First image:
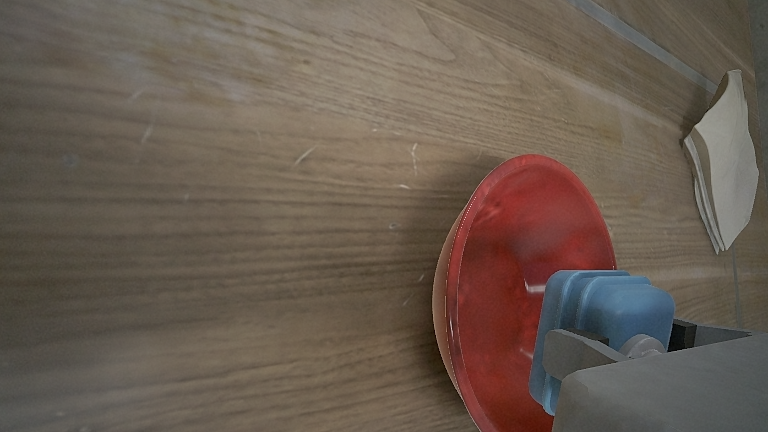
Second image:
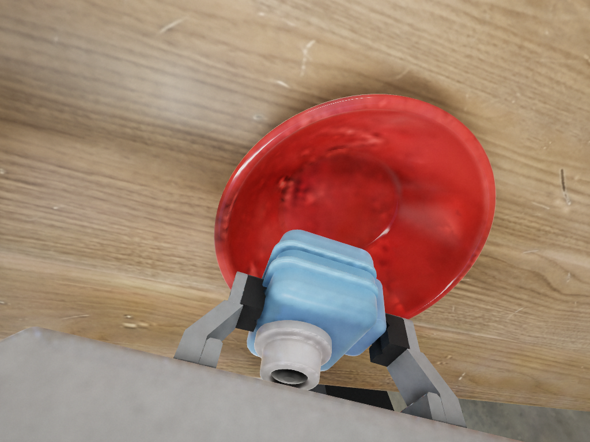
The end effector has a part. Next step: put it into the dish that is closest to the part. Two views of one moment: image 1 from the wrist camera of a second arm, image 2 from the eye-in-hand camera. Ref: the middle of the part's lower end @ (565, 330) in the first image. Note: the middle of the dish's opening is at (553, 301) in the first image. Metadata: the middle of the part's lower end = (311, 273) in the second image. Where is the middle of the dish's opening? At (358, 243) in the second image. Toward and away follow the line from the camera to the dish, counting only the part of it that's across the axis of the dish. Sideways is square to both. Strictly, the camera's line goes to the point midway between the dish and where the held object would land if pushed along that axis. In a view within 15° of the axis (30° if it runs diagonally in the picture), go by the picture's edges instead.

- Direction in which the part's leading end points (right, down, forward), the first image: [-0.50, -0.17, 0.85]
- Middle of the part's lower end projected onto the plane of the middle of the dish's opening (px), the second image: (304, 247)
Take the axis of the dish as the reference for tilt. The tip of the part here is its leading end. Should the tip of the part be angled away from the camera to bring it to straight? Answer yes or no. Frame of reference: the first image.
no
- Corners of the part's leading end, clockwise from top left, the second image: (289, 223), (374, 250), (327, 312), (259, 293)
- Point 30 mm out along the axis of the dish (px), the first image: (607, 305)
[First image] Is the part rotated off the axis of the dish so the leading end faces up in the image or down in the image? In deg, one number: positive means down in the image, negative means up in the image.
-16
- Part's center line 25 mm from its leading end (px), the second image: (307, 317)
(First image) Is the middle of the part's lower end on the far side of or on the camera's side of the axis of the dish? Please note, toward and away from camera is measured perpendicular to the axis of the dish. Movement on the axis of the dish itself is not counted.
Camera's side
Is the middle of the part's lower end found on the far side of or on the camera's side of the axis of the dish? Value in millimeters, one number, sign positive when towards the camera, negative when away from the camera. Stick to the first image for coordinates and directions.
29.0
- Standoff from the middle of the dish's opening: 23.8 mm
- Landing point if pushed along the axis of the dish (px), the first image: (521, 326)
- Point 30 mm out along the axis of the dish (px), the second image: (375, 277)
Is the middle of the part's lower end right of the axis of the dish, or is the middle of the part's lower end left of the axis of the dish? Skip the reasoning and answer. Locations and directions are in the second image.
Left
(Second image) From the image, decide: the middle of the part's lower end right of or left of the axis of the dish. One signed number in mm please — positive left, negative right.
30.2
